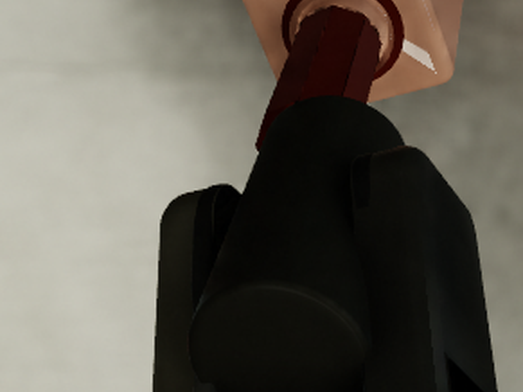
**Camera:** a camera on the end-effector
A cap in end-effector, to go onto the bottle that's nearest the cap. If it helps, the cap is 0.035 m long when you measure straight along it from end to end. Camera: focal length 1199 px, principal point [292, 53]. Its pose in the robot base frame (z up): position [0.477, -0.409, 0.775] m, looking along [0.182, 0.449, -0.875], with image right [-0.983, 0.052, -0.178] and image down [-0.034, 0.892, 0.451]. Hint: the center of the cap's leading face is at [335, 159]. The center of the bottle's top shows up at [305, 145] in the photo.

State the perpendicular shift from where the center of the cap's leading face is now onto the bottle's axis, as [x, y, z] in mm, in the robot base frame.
[5.5, 4.7, 0.0]
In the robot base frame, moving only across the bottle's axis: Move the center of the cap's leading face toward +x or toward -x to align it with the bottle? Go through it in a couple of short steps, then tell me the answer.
Move to the right ≈ -3.9 mm, along [-0.96, 0.29, 0.00]
Move further from the camera ≈ 6.1 mm, along [0.29, 0.96, 0.00]
x: -3.9 × -0.96 + 6.1 × 0.29 = 5.5 mm
So: +x
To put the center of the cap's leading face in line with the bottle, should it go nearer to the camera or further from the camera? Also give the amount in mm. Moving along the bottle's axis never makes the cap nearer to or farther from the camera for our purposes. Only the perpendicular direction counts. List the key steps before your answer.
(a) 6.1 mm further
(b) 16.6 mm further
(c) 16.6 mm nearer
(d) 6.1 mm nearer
Leading end at [335, 159], bottle at [305, 145]
Gap along the axis ≈ 10.5 mm
Pushed straight on, it lands at [348, 114]
Its miss has a component of 42.0 px nearer to the camera
Scale that way ≈ 6.92 px/mm
Offset = 42.0 / 6.92 = 6.1 mm
So: a
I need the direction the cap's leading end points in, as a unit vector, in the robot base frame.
[0.00, 0.01, -1.00]
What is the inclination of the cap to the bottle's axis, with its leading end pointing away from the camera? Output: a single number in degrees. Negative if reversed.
1
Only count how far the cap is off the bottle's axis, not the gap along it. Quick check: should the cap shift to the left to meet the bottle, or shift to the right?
It should shift to the left.
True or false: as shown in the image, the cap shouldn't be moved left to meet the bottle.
False
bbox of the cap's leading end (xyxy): [262, 94, 409, 221]
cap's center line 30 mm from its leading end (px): [287, 327]
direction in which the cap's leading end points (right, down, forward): [0.18, -0.44, 0.88]
